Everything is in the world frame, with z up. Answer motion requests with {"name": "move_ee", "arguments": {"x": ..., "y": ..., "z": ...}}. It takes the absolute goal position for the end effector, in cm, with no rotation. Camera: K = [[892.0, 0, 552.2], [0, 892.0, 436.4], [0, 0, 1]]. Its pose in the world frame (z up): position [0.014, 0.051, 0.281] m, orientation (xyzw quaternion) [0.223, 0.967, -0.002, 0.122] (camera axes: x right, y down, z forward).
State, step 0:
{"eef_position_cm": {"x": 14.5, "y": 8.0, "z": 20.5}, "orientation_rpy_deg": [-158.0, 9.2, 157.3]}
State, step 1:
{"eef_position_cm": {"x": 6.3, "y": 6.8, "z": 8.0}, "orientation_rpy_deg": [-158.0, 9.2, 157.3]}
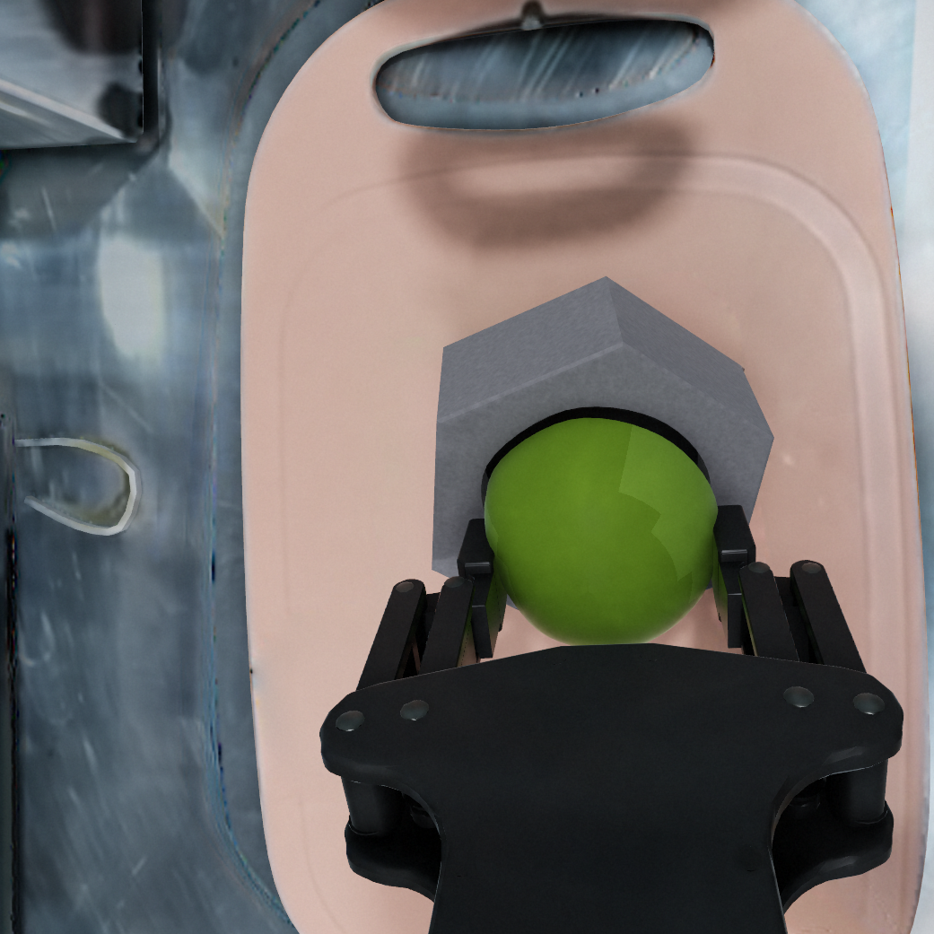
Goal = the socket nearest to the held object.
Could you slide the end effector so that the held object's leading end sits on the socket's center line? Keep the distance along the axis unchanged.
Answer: {"name": "move_ee", "arguments": {"x": 6.3, "y": 6.8, "z": 8.0}}
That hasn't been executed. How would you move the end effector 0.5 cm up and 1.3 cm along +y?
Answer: {"name": "move_ee", "arguments": {"x": 6.3, "y": 8.1, "z": 8.5}}
